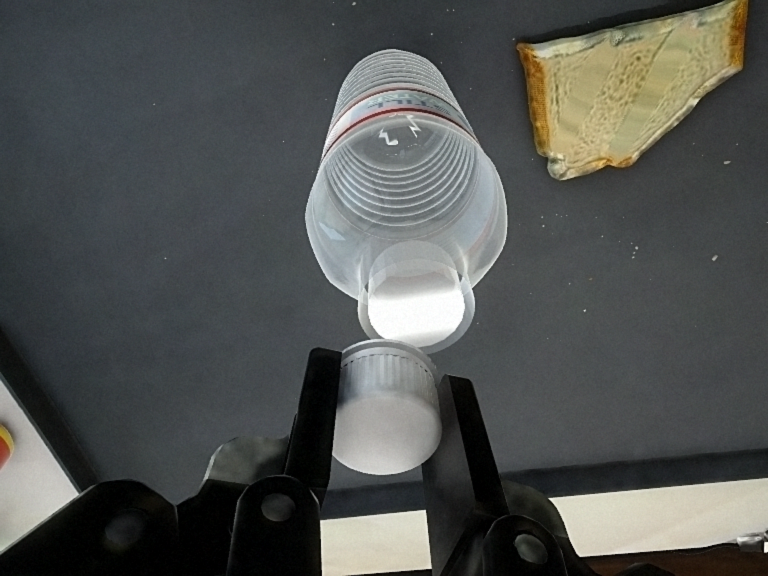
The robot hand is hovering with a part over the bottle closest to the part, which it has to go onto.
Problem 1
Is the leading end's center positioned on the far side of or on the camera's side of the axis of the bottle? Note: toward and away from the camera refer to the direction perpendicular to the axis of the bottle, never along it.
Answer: Far side
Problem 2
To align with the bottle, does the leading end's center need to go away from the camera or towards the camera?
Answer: Towards
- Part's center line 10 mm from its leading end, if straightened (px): (382, 415)
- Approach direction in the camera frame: [-0.01, -0.54, 0.84]
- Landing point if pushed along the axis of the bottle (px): (381, 366)
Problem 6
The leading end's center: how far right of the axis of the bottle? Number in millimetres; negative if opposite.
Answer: -8.9
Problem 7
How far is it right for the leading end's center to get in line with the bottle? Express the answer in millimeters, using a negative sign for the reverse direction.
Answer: 8.9
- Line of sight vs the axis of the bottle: 35°
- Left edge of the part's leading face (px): (324, 387)
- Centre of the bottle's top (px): (416, 310)
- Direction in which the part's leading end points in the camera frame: [-0.01, -0.51, 0.86]
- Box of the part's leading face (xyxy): [324, 337, 439, 425]
